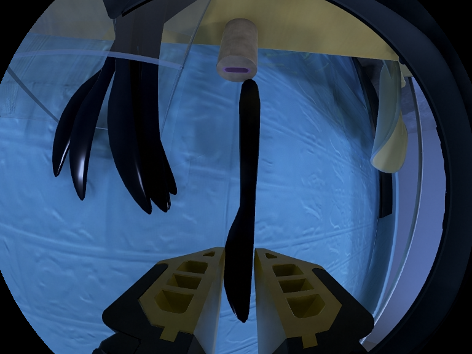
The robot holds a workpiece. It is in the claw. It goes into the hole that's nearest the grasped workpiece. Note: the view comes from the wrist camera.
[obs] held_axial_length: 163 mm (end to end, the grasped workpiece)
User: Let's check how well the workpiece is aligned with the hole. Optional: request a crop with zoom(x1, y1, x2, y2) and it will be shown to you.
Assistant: zoom(200, 50, 300, 150)
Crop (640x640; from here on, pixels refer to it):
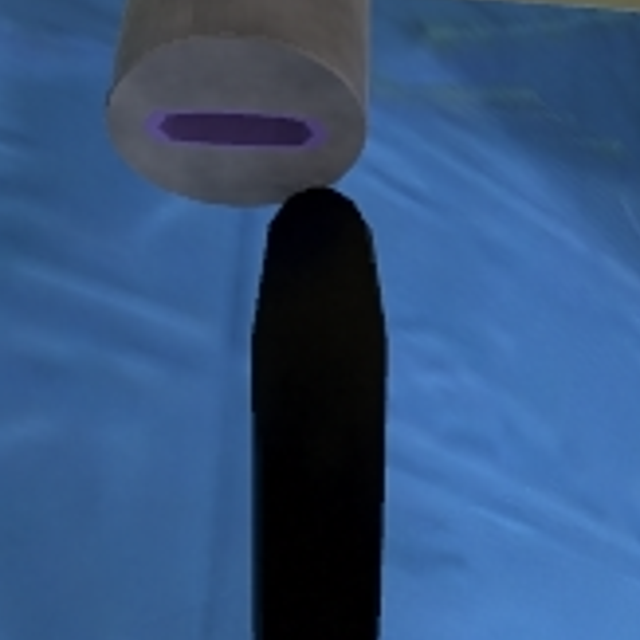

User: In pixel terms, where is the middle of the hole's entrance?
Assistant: [235, 129]

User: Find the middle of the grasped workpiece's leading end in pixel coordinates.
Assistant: [321, 193]

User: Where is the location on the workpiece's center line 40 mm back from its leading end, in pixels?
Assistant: [308, 509]

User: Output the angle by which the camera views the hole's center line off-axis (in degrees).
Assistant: 47 degrees

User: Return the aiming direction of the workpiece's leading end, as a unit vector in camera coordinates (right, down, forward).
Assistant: [0.06, -0.99, 0.16]

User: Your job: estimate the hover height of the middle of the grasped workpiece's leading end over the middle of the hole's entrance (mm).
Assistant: 1 mm

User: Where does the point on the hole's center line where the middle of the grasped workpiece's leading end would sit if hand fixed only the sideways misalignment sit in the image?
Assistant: [234, 137]

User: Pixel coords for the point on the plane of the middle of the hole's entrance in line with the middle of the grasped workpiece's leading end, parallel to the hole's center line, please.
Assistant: [322, 186]

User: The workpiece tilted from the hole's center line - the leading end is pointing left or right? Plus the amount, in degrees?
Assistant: 0 degrees

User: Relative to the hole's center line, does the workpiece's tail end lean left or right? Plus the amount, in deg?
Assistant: 0 degrees

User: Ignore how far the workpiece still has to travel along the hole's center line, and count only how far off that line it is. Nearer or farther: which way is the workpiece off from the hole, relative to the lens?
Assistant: Farther

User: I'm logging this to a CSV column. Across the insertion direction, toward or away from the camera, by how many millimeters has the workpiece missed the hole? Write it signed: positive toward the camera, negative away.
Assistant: -9
